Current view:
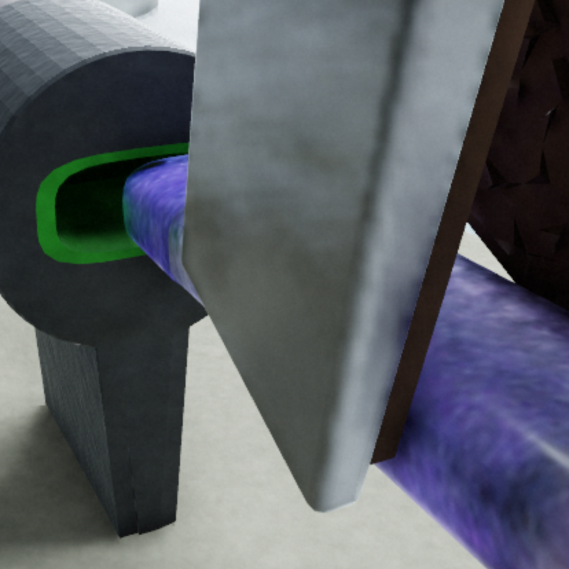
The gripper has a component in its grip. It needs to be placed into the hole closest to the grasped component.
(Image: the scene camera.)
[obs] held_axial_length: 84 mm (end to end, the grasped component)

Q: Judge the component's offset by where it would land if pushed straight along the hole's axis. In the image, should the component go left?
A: Yes
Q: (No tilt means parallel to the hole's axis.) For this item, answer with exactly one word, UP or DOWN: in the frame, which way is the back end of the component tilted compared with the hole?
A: UP
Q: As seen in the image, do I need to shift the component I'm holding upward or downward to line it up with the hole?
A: downward
